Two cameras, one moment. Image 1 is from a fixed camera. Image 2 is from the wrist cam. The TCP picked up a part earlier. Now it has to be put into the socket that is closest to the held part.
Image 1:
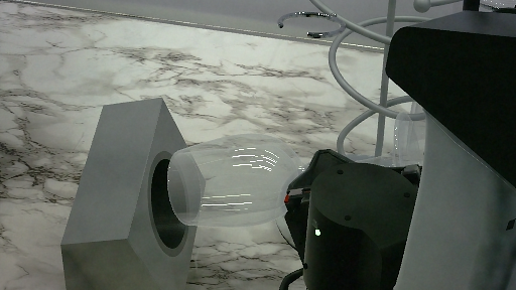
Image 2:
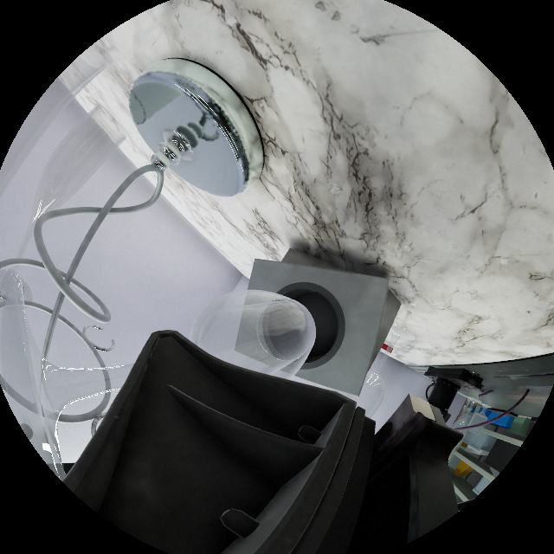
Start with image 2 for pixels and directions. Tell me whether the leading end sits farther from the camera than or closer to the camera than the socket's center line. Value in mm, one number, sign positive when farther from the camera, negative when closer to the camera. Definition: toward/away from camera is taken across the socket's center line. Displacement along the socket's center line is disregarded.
11
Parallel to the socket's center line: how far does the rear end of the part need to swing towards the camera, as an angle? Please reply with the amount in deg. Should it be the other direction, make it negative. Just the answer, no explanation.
-1
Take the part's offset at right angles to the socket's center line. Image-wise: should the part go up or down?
Up
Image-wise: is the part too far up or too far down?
Too far down
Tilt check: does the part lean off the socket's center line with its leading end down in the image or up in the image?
up
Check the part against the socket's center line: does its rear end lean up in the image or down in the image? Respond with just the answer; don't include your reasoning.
down
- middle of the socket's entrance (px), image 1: [169, 203]
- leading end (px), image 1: [184, 187]
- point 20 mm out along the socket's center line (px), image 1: [193, 201]
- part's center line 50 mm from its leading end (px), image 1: [243, 180]
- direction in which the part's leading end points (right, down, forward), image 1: [-0.92, 0.13, 0.37]
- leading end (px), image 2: [284, 331]
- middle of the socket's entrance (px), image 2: [300, 326]
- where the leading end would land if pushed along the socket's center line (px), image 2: [290, 330]
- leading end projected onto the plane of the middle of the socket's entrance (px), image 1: [168, 189]
